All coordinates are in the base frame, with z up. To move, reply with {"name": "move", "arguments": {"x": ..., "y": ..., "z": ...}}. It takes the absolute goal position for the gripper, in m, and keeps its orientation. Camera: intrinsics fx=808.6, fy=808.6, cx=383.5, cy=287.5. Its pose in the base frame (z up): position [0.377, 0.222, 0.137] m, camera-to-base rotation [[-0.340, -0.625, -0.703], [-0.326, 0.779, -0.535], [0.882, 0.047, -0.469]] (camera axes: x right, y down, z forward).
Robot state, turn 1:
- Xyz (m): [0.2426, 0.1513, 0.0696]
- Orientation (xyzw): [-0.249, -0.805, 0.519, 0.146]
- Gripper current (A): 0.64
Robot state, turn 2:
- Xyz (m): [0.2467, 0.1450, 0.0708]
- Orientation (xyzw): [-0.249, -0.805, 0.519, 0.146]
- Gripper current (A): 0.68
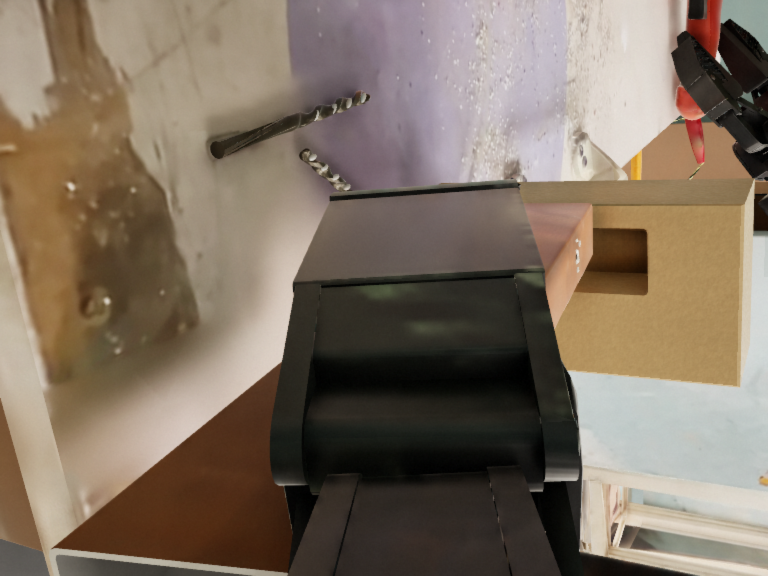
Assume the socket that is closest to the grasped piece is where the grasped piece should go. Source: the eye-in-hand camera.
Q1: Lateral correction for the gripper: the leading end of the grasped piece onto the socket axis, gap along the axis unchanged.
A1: {"name": "move", "arguments": {"x": 0.2367, "y": 0.1514, "z": 0.0853}}
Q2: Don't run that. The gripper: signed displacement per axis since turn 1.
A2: [0.0041, -0.0063, 0.0012]
